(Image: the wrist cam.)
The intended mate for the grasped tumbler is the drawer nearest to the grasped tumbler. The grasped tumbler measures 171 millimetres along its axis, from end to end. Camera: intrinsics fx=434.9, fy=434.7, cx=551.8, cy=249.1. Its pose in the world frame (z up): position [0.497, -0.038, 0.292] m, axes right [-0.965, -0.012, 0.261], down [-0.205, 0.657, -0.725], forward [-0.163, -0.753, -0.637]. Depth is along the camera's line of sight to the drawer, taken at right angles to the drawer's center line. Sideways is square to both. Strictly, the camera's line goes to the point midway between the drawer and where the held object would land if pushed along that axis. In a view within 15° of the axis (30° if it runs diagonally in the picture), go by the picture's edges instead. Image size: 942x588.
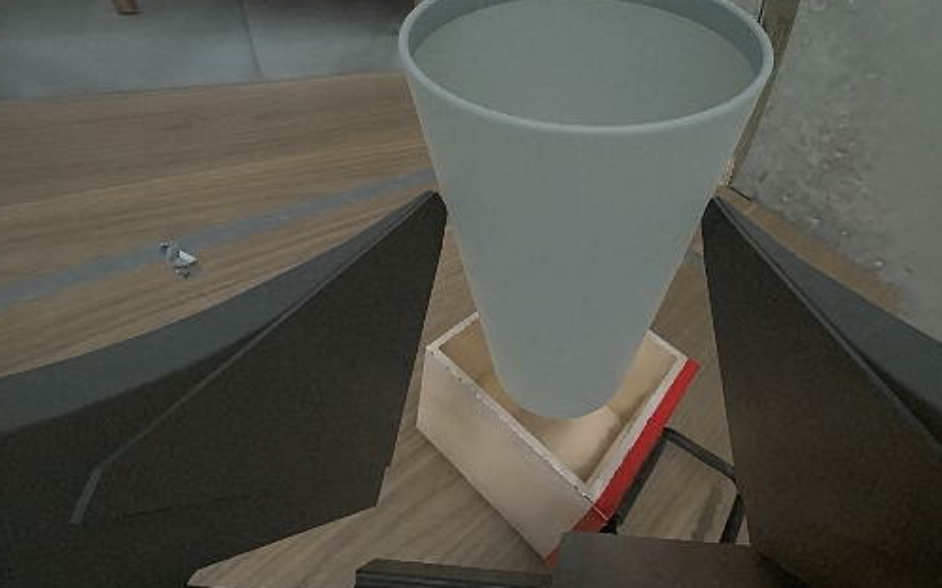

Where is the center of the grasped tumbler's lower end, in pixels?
(560, 353)
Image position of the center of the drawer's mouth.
(566, 353)
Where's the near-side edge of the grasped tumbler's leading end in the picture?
(533, 414)
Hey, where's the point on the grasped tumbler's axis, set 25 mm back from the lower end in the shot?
(562, 329)
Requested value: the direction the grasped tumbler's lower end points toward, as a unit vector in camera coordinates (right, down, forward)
[-0.02, 0.65, 0.76]
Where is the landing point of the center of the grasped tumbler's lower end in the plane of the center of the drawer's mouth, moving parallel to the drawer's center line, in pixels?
(555, 365)
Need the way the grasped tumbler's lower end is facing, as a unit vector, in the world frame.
[-0.24, -0.14, -0.96]
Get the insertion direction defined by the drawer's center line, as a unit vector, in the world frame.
[0.00, 0.00, -1.00]
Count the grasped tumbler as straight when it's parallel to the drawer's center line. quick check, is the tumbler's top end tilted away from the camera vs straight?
no
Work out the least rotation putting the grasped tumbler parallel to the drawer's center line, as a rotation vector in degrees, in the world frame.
[8, -14, 0]
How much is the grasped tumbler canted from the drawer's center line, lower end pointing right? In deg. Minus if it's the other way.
10
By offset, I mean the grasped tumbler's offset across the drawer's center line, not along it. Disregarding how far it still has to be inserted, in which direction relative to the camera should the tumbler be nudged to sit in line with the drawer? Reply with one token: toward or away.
away
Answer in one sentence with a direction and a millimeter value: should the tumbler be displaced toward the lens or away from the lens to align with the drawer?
It should be displaced 11 mm away from the lens.
